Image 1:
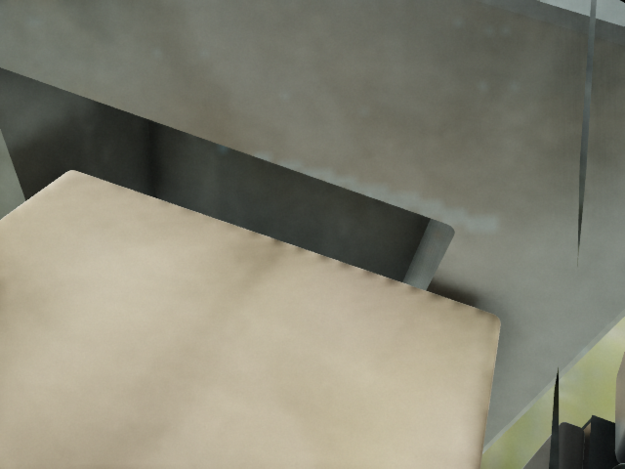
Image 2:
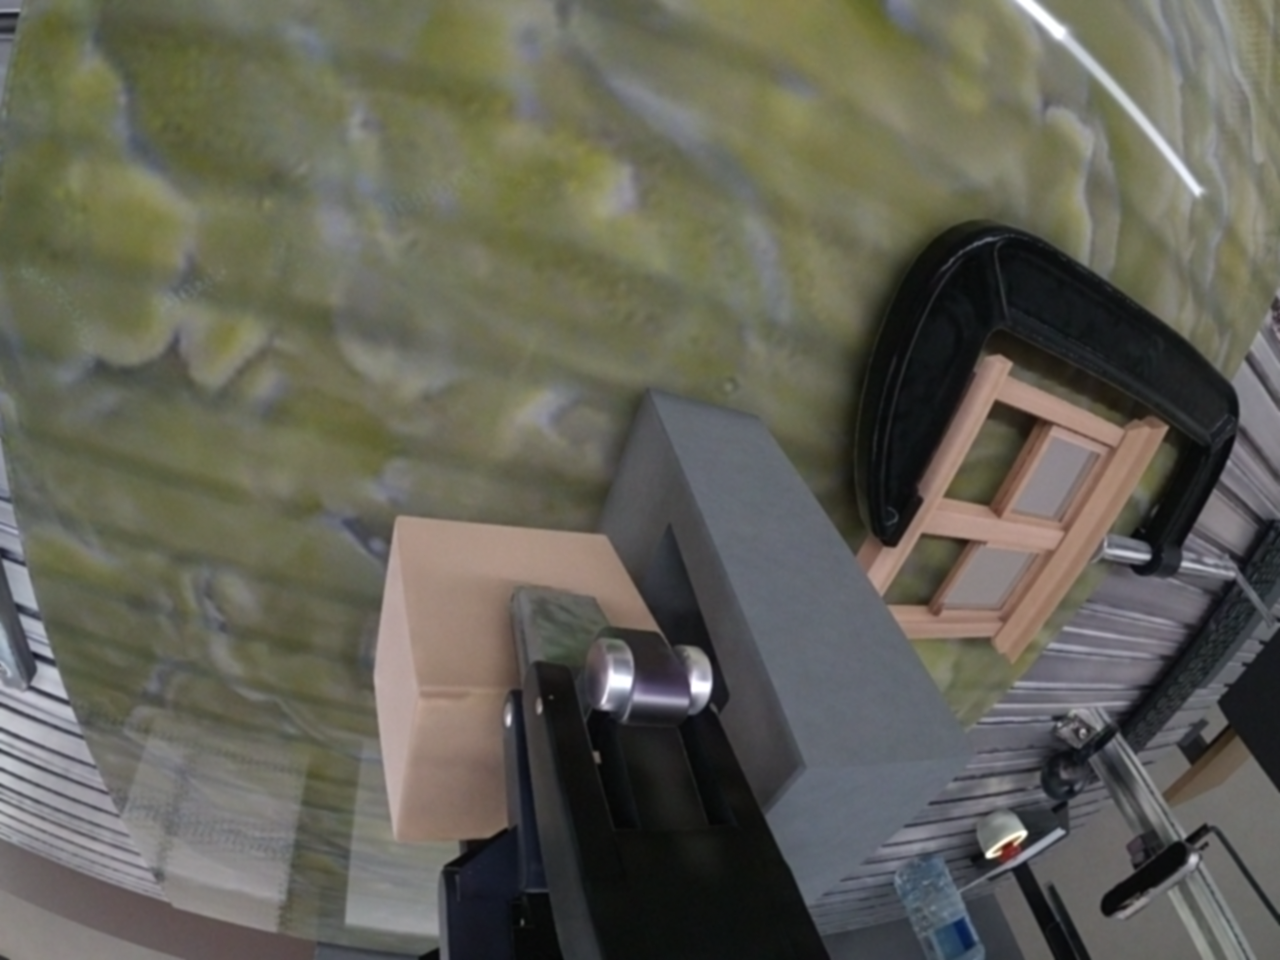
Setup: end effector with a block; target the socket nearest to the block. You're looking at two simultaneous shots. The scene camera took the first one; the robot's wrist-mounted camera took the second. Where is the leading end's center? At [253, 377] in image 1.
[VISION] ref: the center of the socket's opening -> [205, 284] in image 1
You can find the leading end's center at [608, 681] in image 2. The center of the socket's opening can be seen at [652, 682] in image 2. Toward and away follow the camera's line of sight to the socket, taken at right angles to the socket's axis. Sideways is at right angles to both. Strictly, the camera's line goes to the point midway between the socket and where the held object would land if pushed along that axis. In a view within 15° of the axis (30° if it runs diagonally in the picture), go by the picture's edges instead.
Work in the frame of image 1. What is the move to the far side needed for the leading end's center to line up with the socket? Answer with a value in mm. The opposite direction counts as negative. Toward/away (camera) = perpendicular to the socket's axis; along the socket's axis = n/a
-6.8

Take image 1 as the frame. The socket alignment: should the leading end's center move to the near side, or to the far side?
Near side

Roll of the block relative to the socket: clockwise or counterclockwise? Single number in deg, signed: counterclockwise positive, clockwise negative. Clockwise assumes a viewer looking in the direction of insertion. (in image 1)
4

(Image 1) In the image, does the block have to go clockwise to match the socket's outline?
Yes.

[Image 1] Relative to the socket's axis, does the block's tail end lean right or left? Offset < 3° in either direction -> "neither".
Left

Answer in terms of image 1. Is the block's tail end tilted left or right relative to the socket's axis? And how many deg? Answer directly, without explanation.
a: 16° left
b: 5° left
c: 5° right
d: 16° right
b

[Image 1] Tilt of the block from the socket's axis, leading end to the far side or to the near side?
Far side

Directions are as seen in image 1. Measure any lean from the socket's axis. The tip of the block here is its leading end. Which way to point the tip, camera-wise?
Toward the camera.
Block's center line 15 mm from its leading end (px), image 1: [209, 455]
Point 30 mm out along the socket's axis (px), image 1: [99, 464]
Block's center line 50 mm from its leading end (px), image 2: [431, 682]
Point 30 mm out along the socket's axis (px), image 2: [540, 670]
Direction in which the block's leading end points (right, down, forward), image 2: [0.87, 0.11, 0.48]
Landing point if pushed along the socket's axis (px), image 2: [632, 683]
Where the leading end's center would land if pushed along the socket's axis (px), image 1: [270, 341]

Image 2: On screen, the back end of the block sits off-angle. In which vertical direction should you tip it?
Up

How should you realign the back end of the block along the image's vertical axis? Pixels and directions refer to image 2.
Tilt it up

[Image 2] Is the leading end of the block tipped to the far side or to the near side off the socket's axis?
Far side

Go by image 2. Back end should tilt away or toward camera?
away
